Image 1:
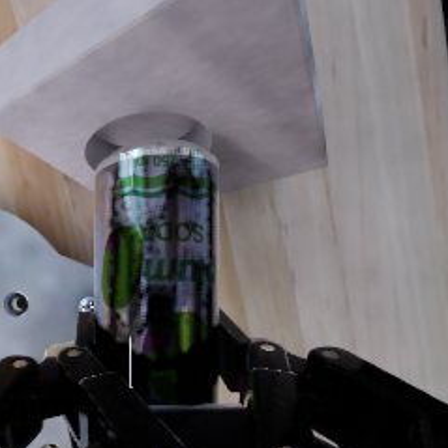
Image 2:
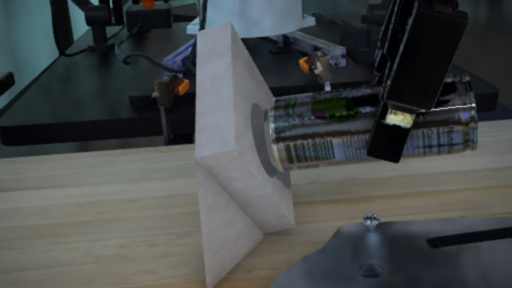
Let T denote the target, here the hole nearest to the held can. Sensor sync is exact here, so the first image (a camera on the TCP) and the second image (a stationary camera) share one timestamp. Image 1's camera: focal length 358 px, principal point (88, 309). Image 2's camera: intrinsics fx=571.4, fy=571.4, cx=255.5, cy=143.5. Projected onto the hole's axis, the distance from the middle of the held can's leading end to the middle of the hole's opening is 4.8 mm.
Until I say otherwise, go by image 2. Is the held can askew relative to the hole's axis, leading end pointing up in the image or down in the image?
Up
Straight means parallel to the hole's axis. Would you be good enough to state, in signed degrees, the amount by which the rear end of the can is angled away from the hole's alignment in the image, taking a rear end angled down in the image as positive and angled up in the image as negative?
+7°
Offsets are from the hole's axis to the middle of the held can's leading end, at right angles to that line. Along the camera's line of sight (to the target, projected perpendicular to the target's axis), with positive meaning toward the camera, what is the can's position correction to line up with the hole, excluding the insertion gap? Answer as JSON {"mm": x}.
{"mm": 3.2}
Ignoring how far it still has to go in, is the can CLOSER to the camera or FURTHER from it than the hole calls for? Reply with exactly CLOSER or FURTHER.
FURTHER
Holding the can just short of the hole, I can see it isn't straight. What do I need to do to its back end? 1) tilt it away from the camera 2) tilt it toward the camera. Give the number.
2
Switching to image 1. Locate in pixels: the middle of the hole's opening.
(146, 153)
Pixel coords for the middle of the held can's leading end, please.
(155, 162)
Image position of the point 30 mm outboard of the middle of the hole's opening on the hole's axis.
(147, 217)
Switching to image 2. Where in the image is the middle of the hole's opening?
(264, 140)
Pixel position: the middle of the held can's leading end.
(271, 135)
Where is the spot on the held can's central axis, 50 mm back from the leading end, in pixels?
(341, 127)
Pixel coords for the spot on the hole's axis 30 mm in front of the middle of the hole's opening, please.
(305, 130)
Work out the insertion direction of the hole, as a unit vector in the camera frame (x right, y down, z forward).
[-0.94, 0.23, 0.27]
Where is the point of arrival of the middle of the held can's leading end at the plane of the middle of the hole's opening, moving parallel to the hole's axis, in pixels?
(265, 137)
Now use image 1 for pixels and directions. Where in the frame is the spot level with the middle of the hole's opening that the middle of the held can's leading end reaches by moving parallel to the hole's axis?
(154, 152)
